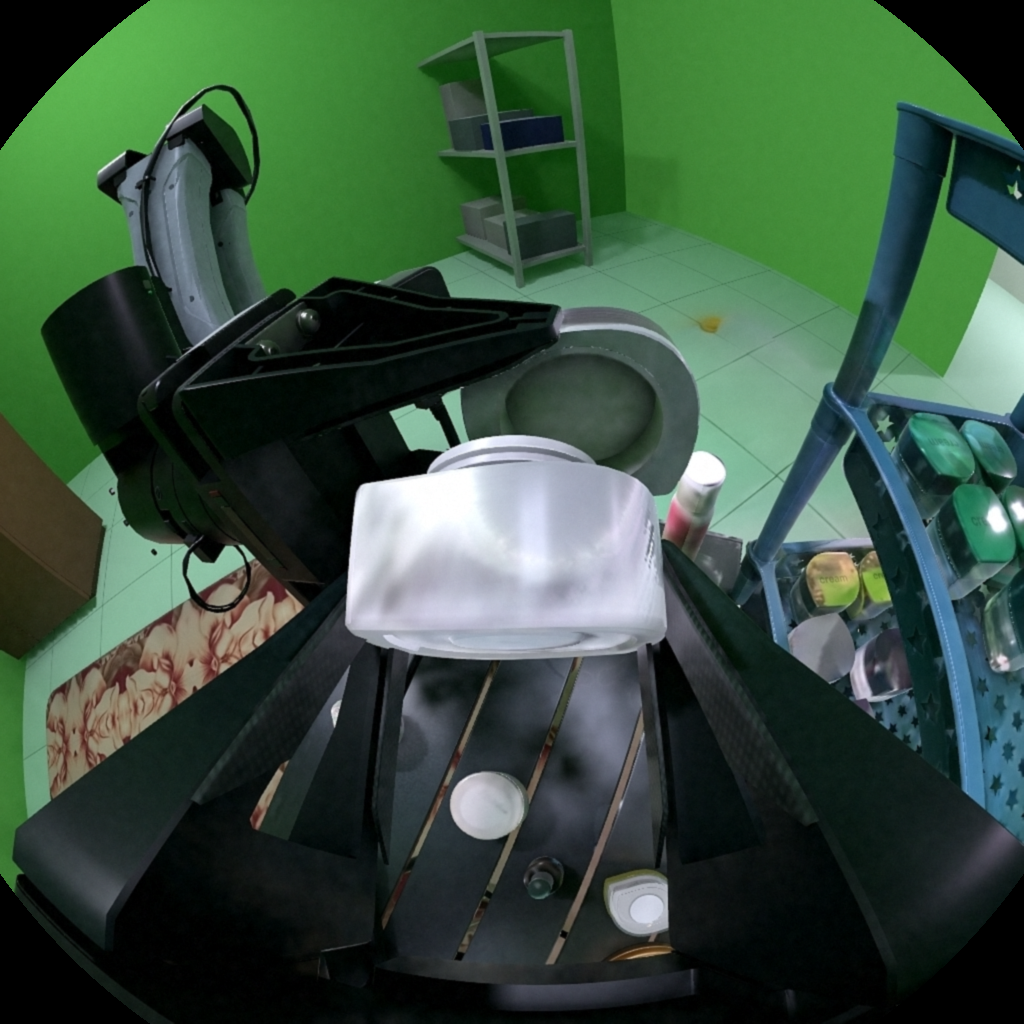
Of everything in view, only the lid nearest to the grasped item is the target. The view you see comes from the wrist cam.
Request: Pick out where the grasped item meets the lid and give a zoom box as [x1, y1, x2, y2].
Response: [280, 260, 760, 740]
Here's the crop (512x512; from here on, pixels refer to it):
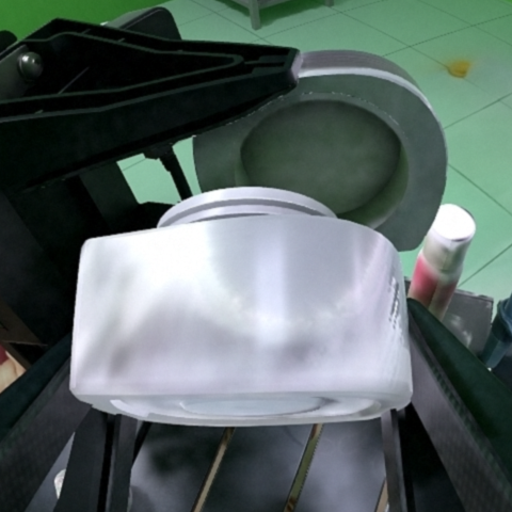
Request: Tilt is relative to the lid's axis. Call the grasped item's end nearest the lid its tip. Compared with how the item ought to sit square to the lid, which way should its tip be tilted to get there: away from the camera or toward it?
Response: Away from the camera
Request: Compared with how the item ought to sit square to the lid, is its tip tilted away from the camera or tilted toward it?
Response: Toward it
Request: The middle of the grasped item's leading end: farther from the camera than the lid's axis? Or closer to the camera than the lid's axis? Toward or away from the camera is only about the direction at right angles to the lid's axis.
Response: Farther
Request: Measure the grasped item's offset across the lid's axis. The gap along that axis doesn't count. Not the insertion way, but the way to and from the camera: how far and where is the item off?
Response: 3 mm too far from the camera
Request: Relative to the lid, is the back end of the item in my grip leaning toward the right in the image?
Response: Yes
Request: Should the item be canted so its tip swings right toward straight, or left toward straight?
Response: Right
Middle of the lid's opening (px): [322, 179]
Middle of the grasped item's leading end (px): [249, 239]
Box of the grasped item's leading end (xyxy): [156, 187, 342, 276]
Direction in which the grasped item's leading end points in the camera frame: [0.00, -0.91, 0.41]
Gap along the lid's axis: 17 mm
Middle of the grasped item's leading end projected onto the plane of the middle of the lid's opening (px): [256, 186]
